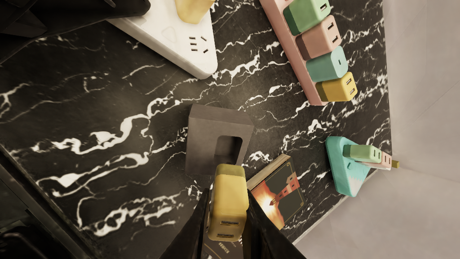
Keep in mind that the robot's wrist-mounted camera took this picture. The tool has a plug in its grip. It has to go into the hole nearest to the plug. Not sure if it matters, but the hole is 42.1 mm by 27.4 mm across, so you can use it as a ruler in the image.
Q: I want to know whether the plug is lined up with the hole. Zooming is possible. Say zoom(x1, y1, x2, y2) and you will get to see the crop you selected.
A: zoom(150, 120, 280, 250)
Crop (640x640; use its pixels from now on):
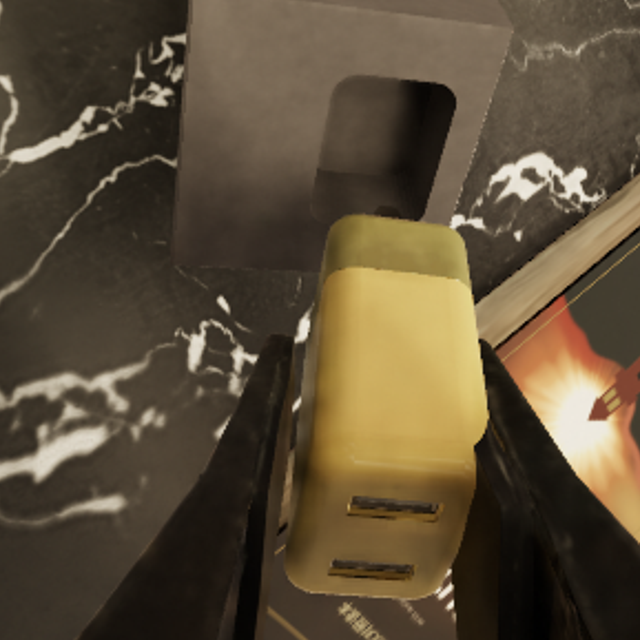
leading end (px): (382, 229)
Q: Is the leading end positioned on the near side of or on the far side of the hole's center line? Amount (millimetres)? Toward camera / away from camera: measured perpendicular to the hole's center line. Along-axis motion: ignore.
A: far side, 13.2 mm
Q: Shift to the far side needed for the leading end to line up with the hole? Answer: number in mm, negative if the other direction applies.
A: -13.2
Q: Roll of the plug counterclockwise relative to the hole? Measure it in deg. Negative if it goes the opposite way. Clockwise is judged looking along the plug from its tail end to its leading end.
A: 1
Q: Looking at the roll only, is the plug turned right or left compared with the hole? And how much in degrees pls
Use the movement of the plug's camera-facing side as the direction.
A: left, 1 deg
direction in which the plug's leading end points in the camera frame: [-0.02, -0.51, 0.86]
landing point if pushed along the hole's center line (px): (378, 203)
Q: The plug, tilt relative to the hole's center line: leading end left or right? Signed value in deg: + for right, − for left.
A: 6
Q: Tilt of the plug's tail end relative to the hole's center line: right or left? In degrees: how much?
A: left, 6 deg
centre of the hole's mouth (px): (380, 157)
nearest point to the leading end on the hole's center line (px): (385, 182)
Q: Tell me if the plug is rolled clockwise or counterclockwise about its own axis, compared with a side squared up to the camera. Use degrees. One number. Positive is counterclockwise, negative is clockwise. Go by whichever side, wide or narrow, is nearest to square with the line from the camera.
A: -11
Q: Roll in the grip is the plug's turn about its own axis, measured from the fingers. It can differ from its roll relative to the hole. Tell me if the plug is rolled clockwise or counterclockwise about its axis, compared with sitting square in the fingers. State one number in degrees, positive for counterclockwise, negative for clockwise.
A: -6
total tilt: 6 deg
